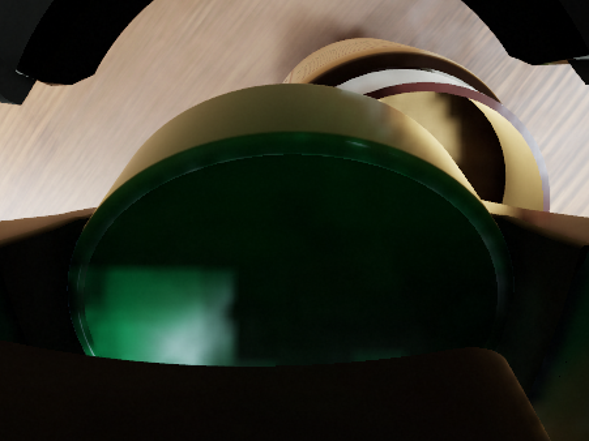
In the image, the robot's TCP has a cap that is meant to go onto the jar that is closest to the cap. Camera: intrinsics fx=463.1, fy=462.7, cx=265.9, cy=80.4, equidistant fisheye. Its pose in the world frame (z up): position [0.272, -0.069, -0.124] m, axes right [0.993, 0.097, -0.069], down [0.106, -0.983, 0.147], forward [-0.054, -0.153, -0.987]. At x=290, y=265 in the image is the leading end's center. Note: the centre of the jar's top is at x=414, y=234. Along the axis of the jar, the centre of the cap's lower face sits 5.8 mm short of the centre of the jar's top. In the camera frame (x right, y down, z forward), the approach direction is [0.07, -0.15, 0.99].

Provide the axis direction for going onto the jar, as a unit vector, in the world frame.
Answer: [0.00, 0.00, -1.00]
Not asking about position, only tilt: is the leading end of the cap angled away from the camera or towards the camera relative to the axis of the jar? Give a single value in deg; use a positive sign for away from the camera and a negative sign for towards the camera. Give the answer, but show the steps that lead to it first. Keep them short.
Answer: Leading end at x=290, y=265
20 mm back along its center line: x=290, y=346
If it were straight, that would be at x=287, y=336
The difference has a component of 10.7 px away from the camera
At about 5.23 px/mm, that's 10.7 / 5.23 = 2.0 mm
Its back end leans asin(2.0 / 20) = 6° that way, so its leading end points towards the camera
So: -6
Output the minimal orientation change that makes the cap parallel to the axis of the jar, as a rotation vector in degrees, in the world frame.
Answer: [-6, -2, 0]
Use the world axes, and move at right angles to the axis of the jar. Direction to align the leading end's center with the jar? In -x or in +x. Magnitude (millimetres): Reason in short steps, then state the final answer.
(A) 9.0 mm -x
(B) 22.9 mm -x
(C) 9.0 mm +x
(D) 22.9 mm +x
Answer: Move right ≈ 23.3 mm, along [0.94, 0.34, 0.00]
Move away from the camera ≈ 2.9 mm, along [0.34, -0.94, 0.00]
x: 23.3 × 0.94 + 2.9 × 0.34 = 22.9 mm
So: D
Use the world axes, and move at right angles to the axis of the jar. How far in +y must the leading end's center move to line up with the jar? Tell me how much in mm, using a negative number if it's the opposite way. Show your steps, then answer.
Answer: Move right ≈ 23.3 mm, along [0.94, 0.34, 0.00]
Move away from the camera ≈ 2.9 mm, along [0.34, -0.94, 0.00]
y: 23.3 × 0.34 + 2.9 × -0.94 = 5.2 mm
So: 5.2
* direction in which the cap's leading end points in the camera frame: [0.05, -0.24, 0.97]
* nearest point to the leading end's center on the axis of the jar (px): x=421, y=249
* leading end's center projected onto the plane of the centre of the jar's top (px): x=291, y=249
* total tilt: 6°
